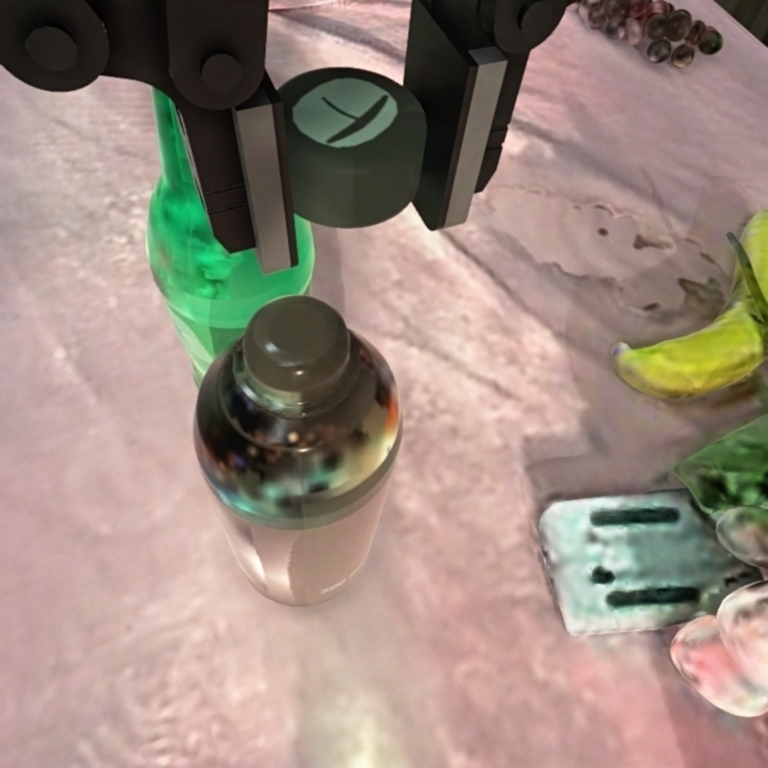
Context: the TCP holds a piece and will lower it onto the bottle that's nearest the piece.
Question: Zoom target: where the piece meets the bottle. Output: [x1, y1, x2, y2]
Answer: [90, 0, 480, 390]
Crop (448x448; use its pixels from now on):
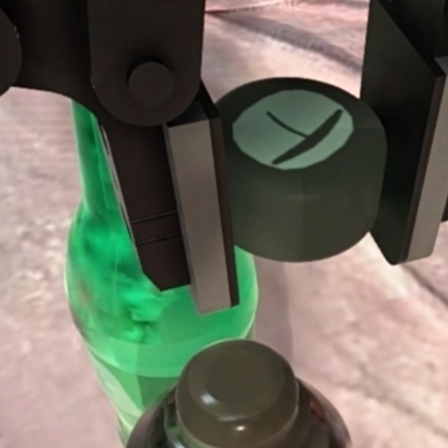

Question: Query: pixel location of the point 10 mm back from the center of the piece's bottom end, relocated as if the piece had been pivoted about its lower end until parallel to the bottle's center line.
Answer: [292, 156]

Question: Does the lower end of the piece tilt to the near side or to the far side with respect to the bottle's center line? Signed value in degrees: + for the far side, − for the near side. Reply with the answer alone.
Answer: 0.6

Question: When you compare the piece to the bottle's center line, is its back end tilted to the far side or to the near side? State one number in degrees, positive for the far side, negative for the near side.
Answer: -0.6

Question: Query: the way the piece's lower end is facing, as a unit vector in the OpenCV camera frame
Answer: [-0.07, 0.50, 0.86]

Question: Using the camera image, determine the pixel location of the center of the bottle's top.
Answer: [236, 375]

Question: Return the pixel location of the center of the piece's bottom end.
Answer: [291, 205]

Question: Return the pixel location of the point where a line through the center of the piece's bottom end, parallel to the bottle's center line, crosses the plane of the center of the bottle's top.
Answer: [289, 334]

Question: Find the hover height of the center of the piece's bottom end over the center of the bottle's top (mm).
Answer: 35.1 mm

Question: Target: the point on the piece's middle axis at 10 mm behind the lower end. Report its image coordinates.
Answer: [292, 157]

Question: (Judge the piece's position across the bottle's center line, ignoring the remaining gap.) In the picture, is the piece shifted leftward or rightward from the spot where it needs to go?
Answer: It's shifted rightward.

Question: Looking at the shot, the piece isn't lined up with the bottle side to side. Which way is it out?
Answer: Right

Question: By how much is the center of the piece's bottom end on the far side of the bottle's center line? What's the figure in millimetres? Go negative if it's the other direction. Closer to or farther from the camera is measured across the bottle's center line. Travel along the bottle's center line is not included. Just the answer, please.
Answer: 10.4

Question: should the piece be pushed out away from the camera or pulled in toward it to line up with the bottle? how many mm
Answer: pulled in toward the camera, 10.4 mm

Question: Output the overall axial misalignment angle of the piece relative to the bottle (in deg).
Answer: 0.7°
